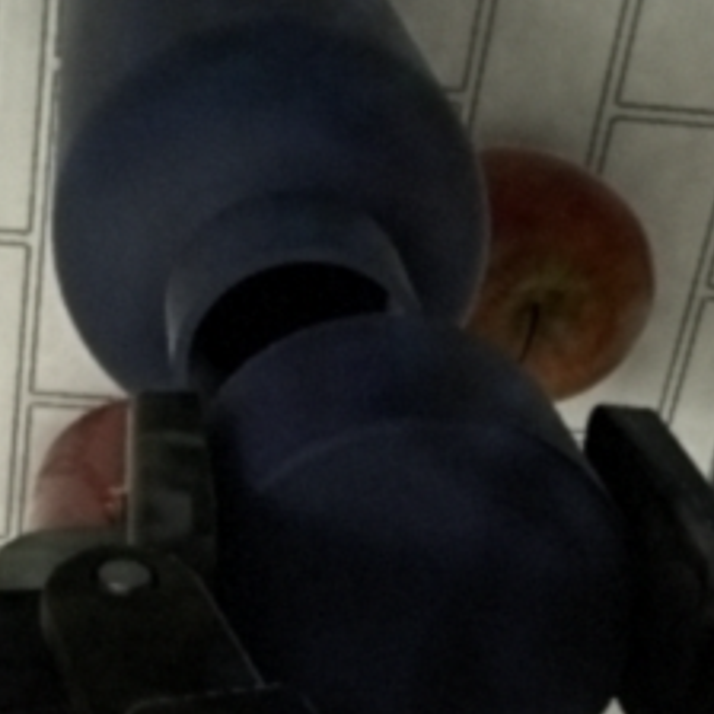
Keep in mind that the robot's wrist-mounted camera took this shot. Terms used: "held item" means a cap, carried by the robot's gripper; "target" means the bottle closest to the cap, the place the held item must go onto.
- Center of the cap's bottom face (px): [373, 495]
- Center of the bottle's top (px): [301, 367]
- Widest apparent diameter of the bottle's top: 262 px
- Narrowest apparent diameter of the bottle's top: 228 px
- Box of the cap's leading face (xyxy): [176, 310, 571, 664]
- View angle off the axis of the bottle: 28°
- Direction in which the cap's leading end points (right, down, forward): [0.00, -0.36, 0.93]
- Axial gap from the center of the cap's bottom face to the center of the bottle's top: 54 mm
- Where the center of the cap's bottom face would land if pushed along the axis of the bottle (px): [312, 286]
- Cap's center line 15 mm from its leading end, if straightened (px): [396, 575]

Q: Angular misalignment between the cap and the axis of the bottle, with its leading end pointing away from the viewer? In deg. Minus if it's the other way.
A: +6

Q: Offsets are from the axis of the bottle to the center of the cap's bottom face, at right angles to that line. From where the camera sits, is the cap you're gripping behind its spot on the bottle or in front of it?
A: In front

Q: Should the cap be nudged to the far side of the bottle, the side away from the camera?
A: Yes

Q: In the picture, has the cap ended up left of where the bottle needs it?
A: No

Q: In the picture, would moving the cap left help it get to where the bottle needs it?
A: Yes
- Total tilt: 6°
